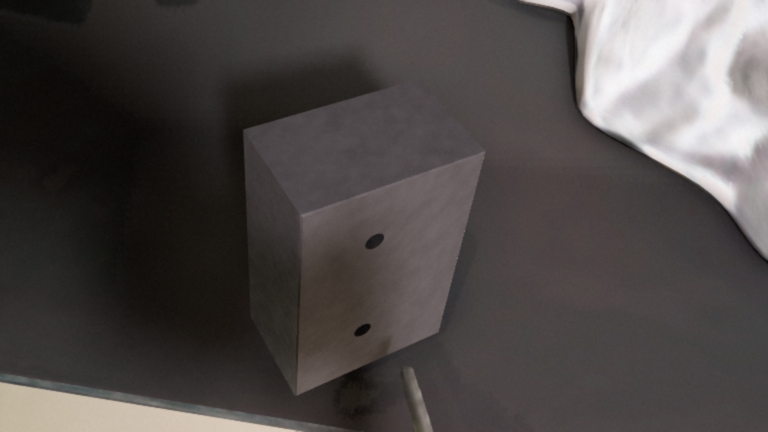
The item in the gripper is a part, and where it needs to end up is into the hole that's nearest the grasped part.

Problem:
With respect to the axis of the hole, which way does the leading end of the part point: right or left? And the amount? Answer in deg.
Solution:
right, 12°
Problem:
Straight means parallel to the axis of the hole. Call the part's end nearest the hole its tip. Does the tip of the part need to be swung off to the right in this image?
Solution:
No.
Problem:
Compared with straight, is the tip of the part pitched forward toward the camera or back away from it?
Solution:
The tip is pitched back away from the camera.
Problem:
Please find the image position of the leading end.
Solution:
(405, 369)
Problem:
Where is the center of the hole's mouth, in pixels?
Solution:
(362, 330)
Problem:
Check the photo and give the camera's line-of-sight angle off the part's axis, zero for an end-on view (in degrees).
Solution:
44°
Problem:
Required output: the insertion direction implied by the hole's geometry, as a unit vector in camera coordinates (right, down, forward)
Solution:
[-0.50, -0.67, 0.55]
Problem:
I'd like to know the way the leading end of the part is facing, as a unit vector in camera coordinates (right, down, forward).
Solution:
[-0.18, -0.51, 0.84]
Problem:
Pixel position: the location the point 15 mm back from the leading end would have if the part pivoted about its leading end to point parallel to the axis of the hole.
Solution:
(433, 411)
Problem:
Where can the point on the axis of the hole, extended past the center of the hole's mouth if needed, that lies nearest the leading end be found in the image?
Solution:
(393, 377)
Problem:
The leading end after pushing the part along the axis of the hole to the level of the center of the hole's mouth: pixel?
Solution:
(374, 323)
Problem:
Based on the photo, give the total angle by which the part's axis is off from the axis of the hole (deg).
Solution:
27°
